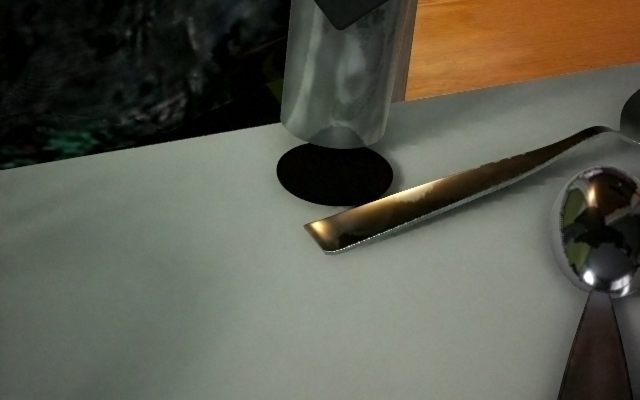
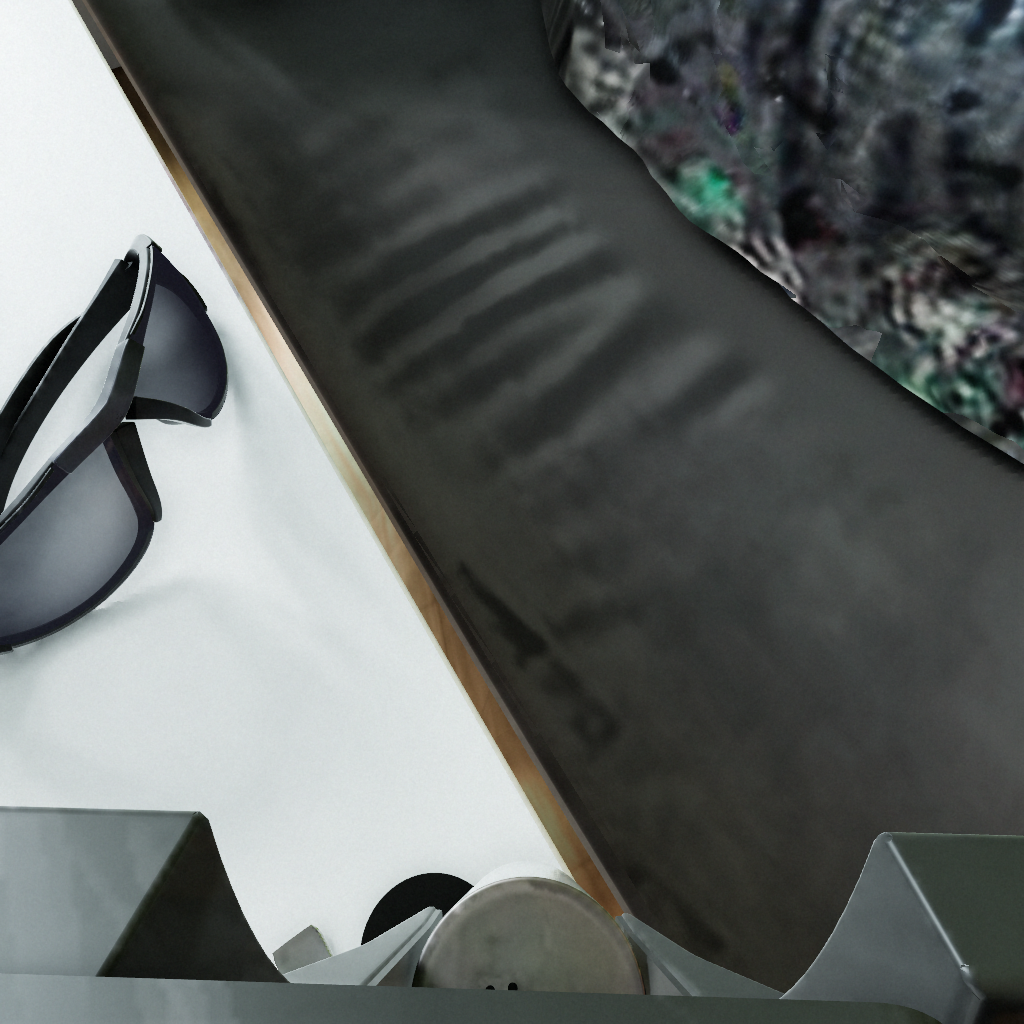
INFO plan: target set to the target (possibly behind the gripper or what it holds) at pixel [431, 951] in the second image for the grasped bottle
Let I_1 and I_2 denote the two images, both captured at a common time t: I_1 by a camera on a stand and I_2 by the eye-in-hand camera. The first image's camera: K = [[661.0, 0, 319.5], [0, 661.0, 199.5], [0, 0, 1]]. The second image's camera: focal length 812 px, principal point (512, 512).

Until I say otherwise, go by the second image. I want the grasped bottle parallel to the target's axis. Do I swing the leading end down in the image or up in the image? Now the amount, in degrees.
Down, 4 degrees

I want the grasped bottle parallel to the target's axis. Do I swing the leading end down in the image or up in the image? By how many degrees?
Down, 4 degrees

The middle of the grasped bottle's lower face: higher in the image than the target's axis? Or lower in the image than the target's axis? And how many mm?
Higher, 2.7 mm

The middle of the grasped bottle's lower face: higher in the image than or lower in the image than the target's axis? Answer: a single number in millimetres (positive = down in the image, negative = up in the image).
-2.7

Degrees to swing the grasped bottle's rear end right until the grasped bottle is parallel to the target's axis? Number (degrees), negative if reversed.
-1

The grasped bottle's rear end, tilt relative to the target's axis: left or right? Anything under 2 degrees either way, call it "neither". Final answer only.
neither

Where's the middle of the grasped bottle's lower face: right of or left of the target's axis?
Right

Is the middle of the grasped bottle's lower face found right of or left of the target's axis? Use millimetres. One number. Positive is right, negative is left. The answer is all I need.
21.9
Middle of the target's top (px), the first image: (334, 169)
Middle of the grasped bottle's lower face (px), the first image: (332, 122)
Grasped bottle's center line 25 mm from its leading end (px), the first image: (344, 44)
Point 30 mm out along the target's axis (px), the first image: (342, 69)
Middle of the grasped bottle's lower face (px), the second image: (527, 938)
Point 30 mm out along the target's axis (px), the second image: (412, 960)
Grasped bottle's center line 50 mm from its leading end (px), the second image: (527, 973)
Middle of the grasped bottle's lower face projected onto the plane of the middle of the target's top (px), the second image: (527, 938)
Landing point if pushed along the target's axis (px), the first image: (332, 131)
